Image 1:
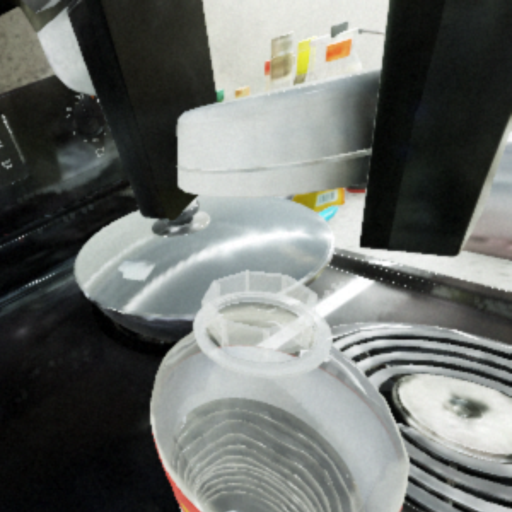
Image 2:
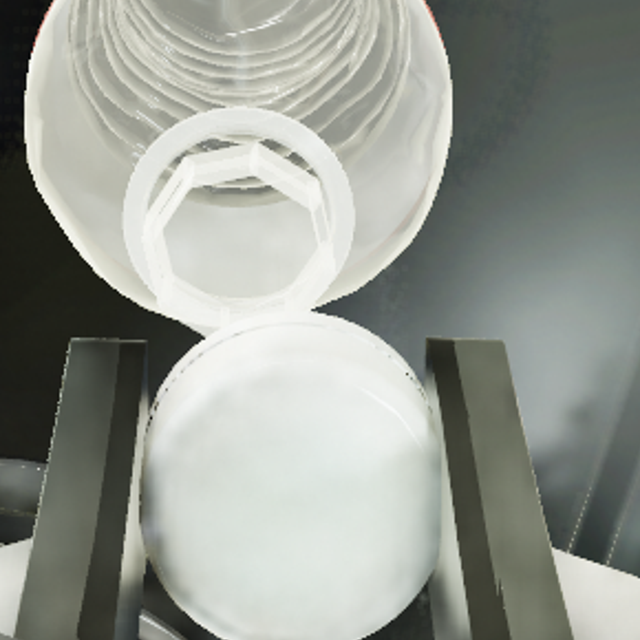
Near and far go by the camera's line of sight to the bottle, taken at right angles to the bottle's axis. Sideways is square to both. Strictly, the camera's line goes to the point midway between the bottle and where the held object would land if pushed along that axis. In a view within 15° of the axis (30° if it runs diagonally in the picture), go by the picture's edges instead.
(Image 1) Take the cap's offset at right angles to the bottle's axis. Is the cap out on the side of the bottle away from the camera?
No
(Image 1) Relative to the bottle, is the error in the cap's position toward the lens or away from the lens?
Toward the lens
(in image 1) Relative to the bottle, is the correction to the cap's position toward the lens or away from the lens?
Away from the lens
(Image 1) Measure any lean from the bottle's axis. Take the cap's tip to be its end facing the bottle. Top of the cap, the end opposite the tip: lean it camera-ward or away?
Camera-ward
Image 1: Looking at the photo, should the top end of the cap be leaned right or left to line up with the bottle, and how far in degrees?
Left, 3°
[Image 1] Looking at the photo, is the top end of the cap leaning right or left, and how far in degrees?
Right, 3°
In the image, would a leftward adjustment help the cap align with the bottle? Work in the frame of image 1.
Yes
